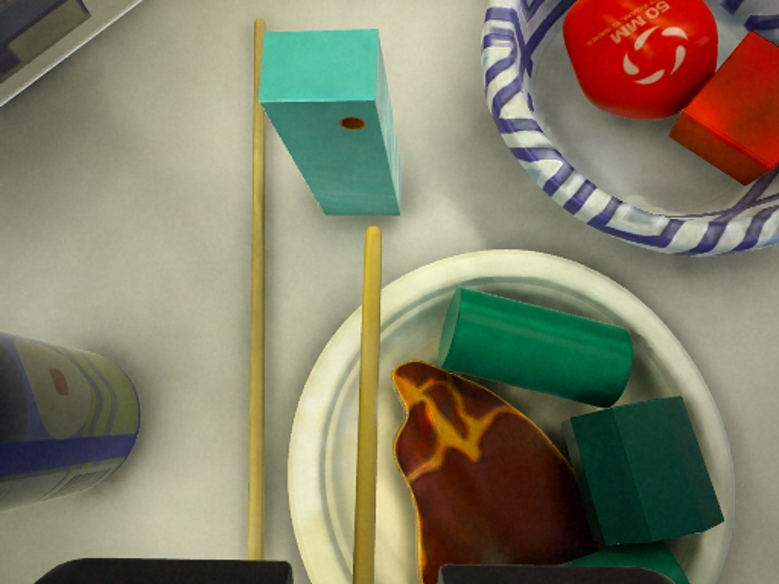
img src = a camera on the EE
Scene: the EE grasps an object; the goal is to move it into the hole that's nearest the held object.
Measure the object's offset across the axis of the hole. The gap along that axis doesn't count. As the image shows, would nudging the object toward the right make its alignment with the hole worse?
Yes

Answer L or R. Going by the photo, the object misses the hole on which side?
R

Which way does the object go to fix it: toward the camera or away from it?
Toward the camera, 2.1 mm.

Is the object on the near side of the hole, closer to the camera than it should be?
No

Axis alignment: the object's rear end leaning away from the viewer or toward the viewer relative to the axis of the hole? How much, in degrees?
1° toward

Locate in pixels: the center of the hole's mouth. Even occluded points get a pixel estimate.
(352, 123)

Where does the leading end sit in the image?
(373, 228)

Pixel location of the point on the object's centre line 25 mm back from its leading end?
(370, 320)

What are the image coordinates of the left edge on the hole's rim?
(341, 122)

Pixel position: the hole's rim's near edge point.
(352, 117)

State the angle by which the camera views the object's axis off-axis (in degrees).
71

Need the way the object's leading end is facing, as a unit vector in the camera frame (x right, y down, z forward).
[0.02, -0.97, 0.23]

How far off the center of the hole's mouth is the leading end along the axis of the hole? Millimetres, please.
28.9 mm

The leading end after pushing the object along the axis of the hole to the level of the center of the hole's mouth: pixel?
(377, 128)

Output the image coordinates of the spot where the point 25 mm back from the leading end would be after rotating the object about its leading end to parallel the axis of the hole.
(369, 320)
